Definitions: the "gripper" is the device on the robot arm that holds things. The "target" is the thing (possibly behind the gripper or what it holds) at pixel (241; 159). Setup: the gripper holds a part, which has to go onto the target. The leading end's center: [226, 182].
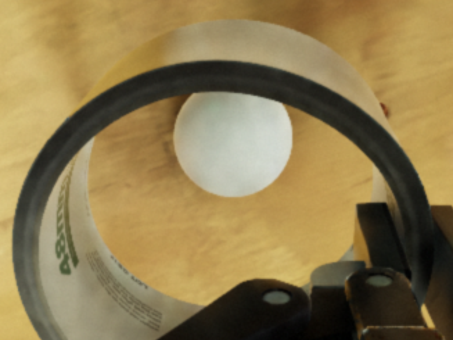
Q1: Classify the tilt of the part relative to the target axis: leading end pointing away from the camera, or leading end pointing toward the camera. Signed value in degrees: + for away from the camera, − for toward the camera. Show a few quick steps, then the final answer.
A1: Leading end at [226, 182]
30 mm back along its center line: [219, 230]
If it were straight, that would be at [242, 234]
The difference has a component of 10.3 px toward the camera
At about 3.76 px/mm, that's 10.3 / 3.76 = 2.7 mm
Its rear end leans asin(2.7 / 30) = 5° that way, so its leading end points away from the camera
Answer: +5
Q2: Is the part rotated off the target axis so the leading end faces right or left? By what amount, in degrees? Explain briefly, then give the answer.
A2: Leading end at [226, 182]
30 mm back along its center line: [219, 230]
If it were straight, that would be at [242, 234]
The difference has a component of 20.6 px left
At about 4.28 px/mm, that's 20.6 / 4.28 = 4.8 mm
Its rear end leans asin(4.8 / 30) = 9° that way, so its leading end points right
Answer: right, 9 degrees
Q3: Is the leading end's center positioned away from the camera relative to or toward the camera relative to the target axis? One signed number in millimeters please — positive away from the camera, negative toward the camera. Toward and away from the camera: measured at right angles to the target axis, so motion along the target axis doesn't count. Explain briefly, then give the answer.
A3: Leading end at [226, 182], target at [241, 159]
Gap along the axis ≈ 29.4 mm
Pushed straight on, it lands at [214, 143]
Its miss has a component of 23.5 px toward the camera
Scale that way ≈ 2.99 px/mm
Offset = 23.5 / 2.99 = 7.9 mm
Answer: -7.9
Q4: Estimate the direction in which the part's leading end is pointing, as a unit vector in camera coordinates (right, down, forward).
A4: [0.02, -0.38, 0.92]
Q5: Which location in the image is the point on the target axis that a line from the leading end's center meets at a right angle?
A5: [256, 199]
